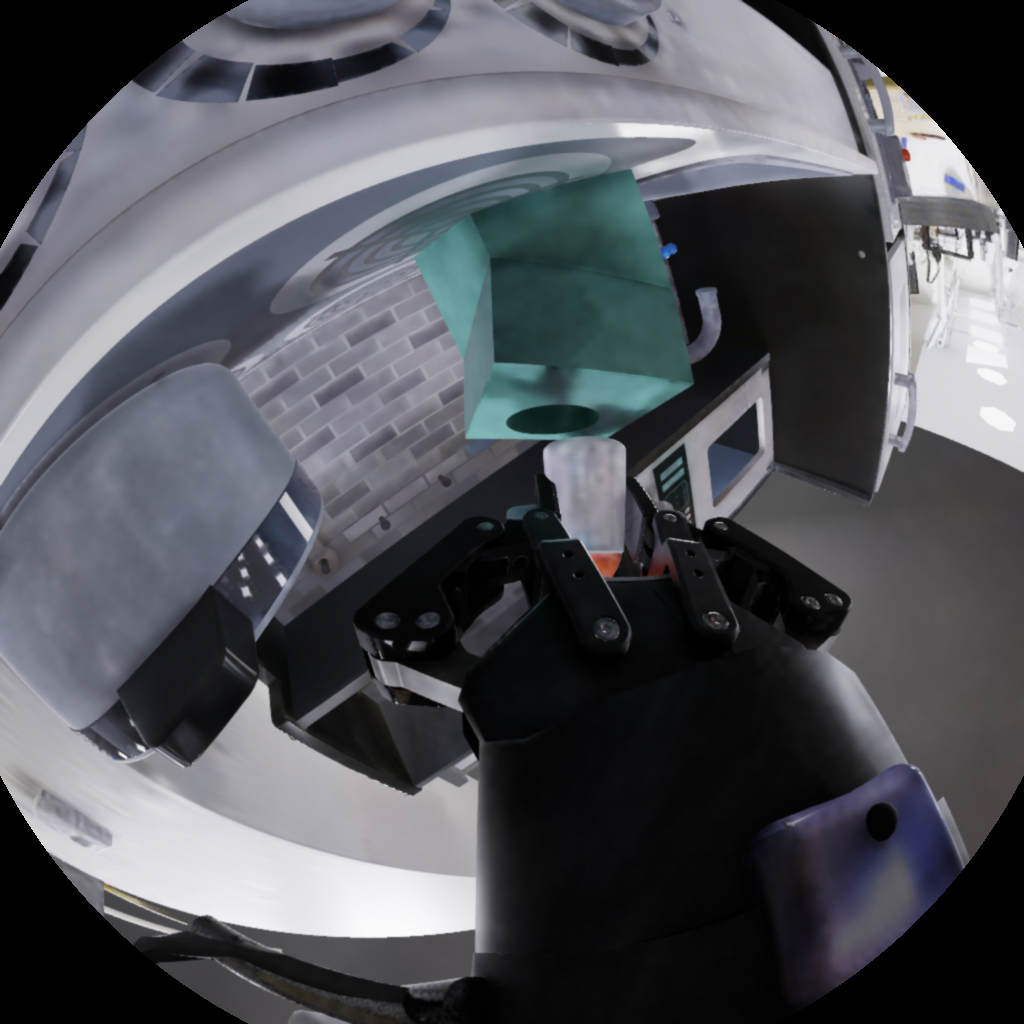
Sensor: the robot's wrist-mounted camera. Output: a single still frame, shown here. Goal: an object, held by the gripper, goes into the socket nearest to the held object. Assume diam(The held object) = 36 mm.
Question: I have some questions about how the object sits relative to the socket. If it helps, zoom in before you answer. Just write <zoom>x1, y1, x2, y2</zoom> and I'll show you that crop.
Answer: <zoom>450, 380, 690, 620</zoom>
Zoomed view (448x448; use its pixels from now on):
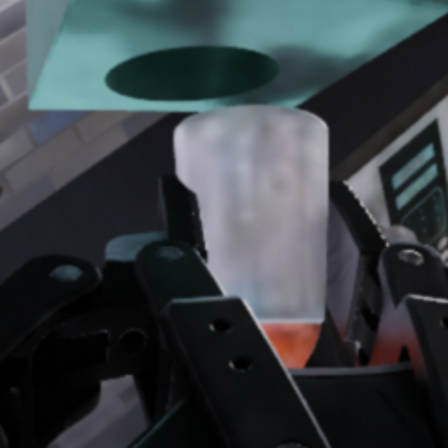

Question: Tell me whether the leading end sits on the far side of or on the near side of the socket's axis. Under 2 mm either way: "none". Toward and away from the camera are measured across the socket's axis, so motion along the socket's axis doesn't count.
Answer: far side

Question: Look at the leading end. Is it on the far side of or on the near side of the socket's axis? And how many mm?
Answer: far side, 10.7 mm

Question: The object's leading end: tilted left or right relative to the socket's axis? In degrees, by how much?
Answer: right, 3°

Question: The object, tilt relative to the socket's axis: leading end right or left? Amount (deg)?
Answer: right, 3°

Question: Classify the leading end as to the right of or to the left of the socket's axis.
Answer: right
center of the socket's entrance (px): x=192, y=76
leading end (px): x=250, y=125
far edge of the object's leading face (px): x=249, y=145
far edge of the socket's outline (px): x=197, y=100
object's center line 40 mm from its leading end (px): x=254, y=298
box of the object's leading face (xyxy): [174, 101, 326, 145]
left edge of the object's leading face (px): x=174, y=127
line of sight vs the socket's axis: 72°
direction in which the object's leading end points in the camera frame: [0.01, -0.99, 0.12]
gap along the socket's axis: 9.5 mm
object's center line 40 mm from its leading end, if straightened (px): x=263, y=298
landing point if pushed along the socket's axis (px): x=247, y=86
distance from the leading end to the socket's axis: 16.3 mm
